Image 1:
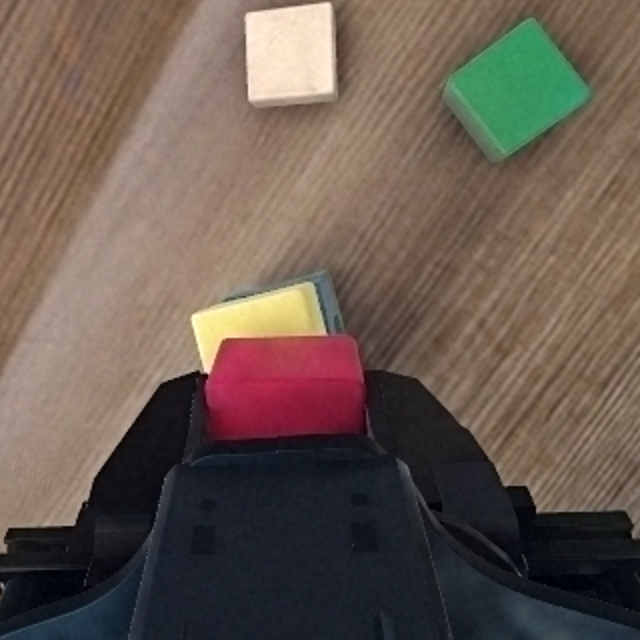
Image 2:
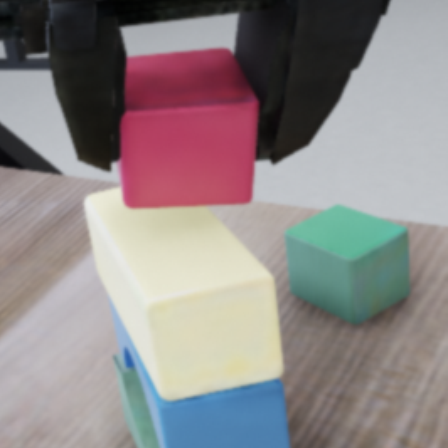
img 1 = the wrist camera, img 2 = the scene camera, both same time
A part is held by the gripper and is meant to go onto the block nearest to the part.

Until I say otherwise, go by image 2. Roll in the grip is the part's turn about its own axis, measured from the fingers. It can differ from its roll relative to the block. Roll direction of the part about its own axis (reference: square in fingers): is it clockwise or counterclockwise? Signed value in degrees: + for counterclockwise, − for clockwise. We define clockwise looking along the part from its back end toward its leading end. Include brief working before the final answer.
Across its leading end, its midline runs from (117, 177) to (240, 171)
Square in the fingers, that would run from (117, 179) to (239, 169)
So it's rolled about 2° clockwise
Answer: -2

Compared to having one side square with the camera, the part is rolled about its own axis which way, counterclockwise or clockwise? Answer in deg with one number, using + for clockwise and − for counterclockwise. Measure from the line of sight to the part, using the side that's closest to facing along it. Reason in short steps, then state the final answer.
Across its leading end, its midline runs from (117, 177) to (240, 171)
Square to the camera, that would run from (117, 173) to (241, 176)
So it's rolled about 9° counterclockwise
Answer: -9

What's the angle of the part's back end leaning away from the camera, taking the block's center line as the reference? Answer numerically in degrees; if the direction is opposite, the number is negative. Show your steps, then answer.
If it were straight, the part would be seen about 64° from end-on
It's seen about 54° from end-on
Its back end leans 64 - 54 = 10° towards the camera, so its leading end points away from the camera
Answer: -10

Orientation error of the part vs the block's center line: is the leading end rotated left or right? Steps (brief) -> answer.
Leading end at (177, 174)
20 mm back along its center line: (179, 110)
If it were straight, that would be at (167, 105)
The difference has a component of 10.2 px right
At about 4.23 px/mm, that's 10.2 / 4.23 = 2.4 mm
Its back end leans asin(2.4 / 20) = 7° that way, so its leading end points left
Answer: left

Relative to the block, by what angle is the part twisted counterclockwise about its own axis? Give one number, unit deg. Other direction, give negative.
-12

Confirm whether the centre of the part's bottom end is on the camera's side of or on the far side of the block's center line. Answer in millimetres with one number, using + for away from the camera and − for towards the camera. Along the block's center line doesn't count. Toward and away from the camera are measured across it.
+8.3

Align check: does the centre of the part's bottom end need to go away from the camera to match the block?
no
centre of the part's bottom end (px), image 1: (290, 395)
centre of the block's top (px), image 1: (273, 417)
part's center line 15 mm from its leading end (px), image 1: (290, 423)
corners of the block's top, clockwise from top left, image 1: (189, 314), (299, 287), (360, 526), (248, 543)
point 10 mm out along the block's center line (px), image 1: (267, 428)
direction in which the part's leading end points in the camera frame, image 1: [0.15, -0.24, 0.96]
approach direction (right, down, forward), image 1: [0.27, -0.06, 0.96]
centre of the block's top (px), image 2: (163, 227)
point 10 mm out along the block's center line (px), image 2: (158, 194)
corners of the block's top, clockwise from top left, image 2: (83, 194), (176, 171), (273, 272), (145, 301)
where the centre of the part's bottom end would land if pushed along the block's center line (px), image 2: (182, 210)
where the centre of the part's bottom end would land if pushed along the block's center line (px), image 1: (296, 386)

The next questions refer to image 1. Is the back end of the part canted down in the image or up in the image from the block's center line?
down

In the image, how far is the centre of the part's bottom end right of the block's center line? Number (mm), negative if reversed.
+5.6

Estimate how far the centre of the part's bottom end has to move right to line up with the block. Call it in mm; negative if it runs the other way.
-5.6
